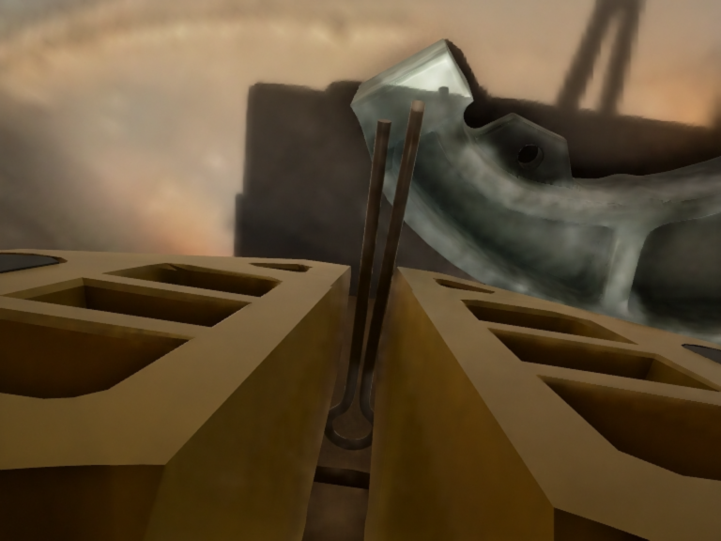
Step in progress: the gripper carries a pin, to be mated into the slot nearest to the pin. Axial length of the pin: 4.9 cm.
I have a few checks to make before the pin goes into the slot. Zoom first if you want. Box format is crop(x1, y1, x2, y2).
crop(250, 280, 510, 540)
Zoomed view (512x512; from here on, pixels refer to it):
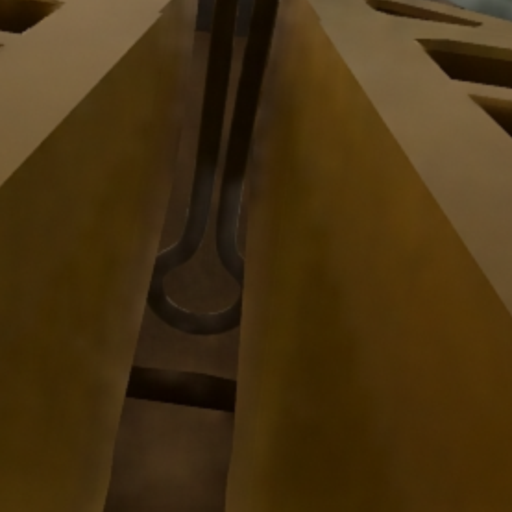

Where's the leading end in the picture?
(194,332)

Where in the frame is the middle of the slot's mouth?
(182,387)

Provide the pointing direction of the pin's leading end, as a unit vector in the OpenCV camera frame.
[-0.12, 0.87, 0.47]

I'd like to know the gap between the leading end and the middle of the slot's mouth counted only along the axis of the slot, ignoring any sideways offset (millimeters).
2.6

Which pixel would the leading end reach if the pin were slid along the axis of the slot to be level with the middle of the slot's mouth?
(191,358)

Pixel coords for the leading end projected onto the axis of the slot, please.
(186,360)

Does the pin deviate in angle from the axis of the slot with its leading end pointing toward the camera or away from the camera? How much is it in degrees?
0°

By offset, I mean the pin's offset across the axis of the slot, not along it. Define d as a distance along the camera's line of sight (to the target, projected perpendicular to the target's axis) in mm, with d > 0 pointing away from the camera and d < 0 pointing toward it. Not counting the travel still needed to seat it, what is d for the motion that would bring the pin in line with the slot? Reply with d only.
-2.8

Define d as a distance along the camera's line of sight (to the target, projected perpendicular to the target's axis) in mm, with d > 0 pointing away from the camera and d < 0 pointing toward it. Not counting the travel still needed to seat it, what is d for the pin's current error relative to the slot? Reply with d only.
2.8
